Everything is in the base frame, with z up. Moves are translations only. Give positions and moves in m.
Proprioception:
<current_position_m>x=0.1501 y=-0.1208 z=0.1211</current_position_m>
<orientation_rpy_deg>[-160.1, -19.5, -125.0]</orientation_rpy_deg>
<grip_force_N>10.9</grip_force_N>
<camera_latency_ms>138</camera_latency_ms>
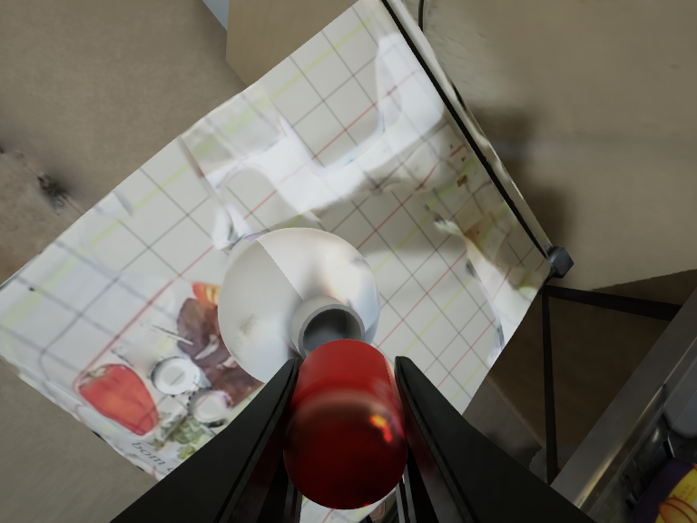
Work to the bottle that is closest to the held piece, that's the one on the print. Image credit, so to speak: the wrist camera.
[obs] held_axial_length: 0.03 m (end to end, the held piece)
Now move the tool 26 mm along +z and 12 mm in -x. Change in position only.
x=-0.0120 y=0.0000 z=0.0260
